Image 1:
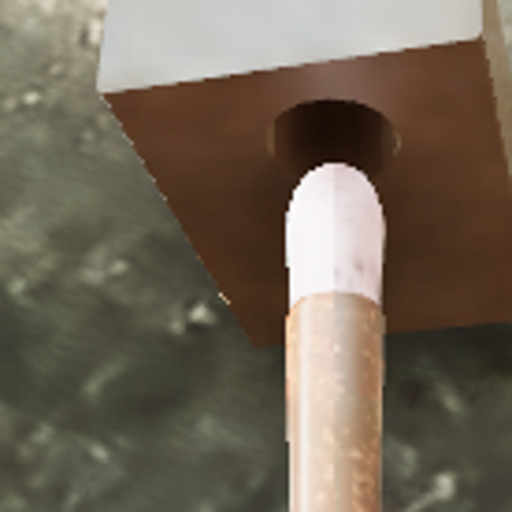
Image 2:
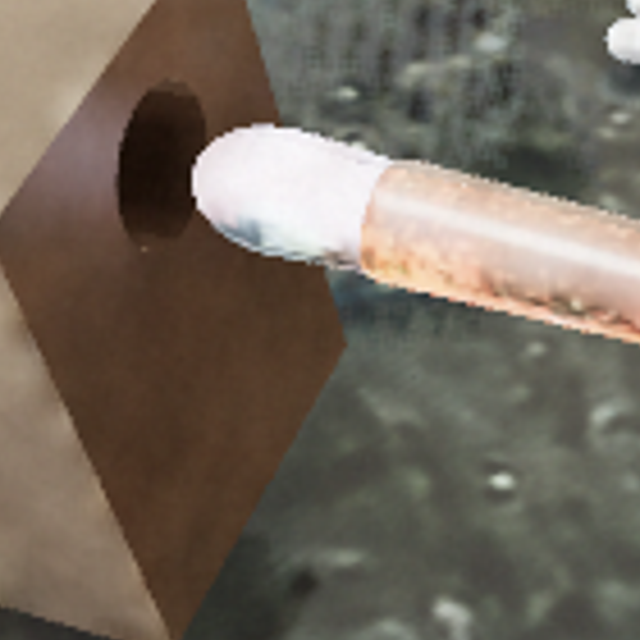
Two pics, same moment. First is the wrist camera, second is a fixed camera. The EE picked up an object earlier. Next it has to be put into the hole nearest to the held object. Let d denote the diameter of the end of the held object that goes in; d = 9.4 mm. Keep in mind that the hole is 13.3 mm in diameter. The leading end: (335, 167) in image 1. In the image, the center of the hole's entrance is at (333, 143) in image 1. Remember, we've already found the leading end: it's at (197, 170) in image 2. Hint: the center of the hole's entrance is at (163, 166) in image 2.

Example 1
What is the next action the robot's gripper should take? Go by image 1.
Tilt the object's tail end 7 degrees nearer to the camera, pivoting on its leading end. Then push it straight in.
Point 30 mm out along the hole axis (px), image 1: (327, 410)
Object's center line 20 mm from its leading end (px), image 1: (335, 353)
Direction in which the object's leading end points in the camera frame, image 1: [-0.01, -0.94, 0.34]
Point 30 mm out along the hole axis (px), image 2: (531, 221)
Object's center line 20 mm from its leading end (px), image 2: (440, 232)
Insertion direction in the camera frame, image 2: [-0.84, -0.18, 0.51]
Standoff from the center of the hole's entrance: 2.9 mm
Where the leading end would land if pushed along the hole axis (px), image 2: (165, 166)
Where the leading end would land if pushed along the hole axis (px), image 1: (336, 145)
